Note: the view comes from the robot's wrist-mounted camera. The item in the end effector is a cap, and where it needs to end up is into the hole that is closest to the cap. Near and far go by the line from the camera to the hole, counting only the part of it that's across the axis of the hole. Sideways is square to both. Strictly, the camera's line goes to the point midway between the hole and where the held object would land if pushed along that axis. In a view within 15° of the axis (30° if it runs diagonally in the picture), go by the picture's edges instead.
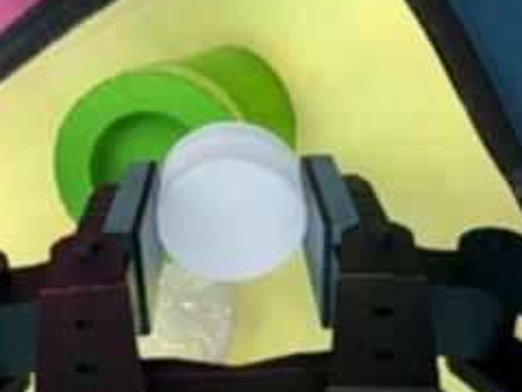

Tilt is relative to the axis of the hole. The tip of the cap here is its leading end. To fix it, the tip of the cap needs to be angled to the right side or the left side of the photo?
It needs to be angled to the right side.
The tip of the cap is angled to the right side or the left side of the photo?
It is angled to the left side.
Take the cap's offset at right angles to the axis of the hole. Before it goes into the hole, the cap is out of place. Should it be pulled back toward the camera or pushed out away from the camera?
Pushed out
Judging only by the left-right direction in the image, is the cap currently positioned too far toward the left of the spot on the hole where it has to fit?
No
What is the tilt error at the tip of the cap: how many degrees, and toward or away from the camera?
12° toward the camera
